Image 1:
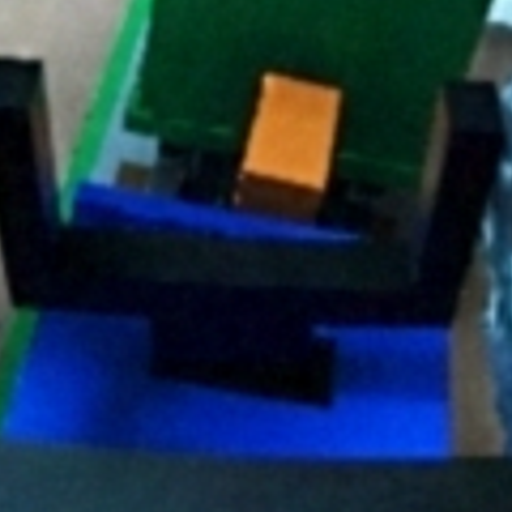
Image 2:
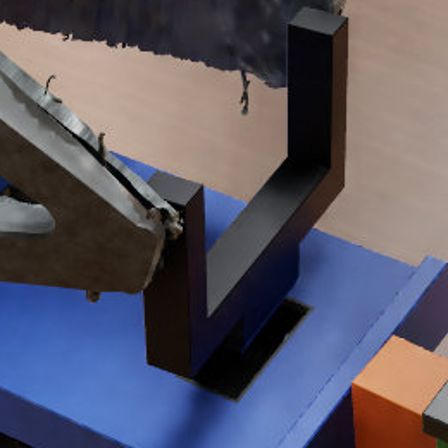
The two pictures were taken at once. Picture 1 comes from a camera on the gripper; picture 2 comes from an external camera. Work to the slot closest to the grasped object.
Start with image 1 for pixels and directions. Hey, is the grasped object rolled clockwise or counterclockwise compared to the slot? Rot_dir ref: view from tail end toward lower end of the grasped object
counterclockwise

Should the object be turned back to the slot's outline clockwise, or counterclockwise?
clockwise

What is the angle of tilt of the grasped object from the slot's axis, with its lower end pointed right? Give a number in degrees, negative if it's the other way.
7

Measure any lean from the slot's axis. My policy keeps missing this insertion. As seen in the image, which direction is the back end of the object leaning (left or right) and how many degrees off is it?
Left, 7 degrees

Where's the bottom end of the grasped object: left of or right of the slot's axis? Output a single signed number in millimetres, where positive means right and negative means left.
-2.5
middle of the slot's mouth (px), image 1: (246, 357)
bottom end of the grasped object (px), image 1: (231, 340)
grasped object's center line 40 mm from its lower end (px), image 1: (240, 116)
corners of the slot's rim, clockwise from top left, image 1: (171, 312), (329, 343), (324, 402), (158, 371)
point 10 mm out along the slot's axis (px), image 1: (258, 314)
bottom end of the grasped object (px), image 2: (250, 314)
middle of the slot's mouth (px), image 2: (245, 341)
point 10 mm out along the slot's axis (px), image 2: (240, 300)
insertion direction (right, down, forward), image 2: [0.15, 0.67, 0.73]
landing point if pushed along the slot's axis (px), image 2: (252, 330)
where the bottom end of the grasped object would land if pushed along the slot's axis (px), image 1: (226, 356)

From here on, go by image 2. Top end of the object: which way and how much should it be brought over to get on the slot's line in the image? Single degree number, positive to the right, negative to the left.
-4°
